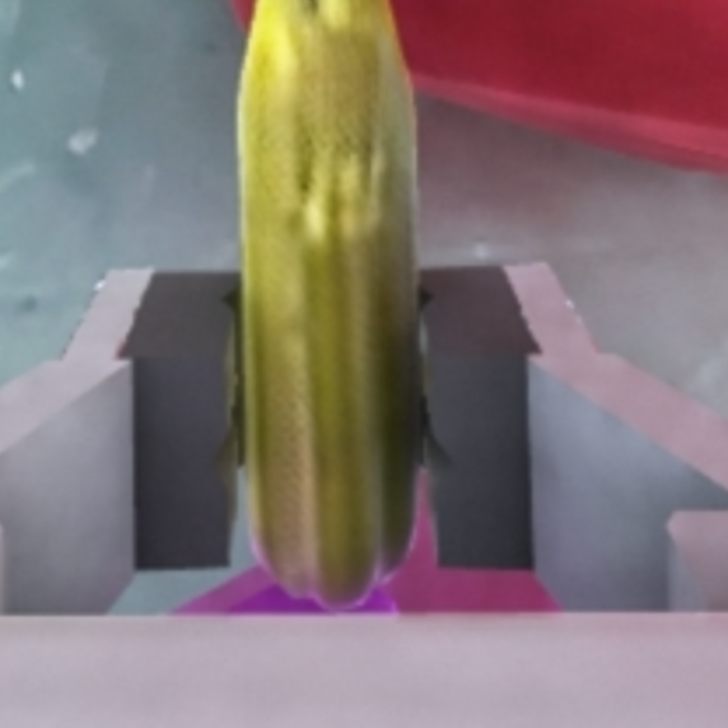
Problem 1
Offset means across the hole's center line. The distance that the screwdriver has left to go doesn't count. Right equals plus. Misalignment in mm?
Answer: 4 mm

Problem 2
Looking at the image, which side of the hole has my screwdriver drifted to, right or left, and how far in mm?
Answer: Right, 4 mm

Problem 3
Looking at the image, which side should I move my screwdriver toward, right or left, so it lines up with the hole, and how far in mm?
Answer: Left, 4 mm

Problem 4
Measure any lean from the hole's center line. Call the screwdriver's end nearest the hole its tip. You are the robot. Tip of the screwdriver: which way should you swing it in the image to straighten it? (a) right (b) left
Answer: a

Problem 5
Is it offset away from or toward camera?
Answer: Toward

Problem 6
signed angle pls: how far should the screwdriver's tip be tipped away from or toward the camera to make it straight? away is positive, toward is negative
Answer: -22°

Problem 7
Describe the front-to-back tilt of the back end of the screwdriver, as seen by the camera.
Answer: Leaning toward the camera
